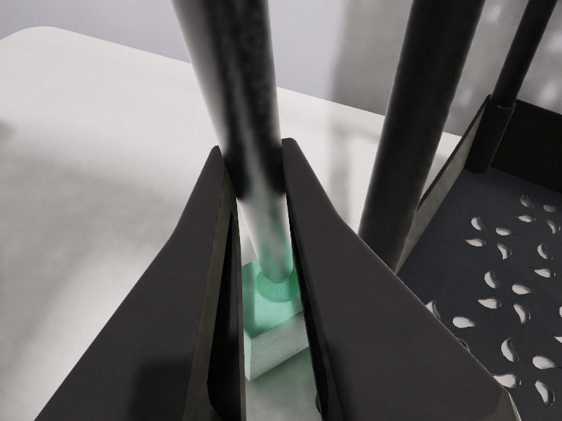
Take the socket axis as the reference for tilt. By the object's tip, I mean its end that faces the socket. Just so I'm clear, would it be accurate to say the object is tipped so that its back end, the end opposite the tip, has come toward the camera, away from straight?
Yes
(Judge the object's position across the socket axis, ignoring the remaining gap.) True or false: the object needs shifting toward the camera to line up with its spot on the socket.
True
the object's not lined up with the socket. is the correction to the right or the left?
to the right
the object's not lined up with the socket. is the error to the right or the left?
to the left
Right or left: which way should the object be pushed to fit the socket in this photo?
It should be pushed to the right.
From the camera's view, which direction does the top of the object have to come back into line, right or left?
Right
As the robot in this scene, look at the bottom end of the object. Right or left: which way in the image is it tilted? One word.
right
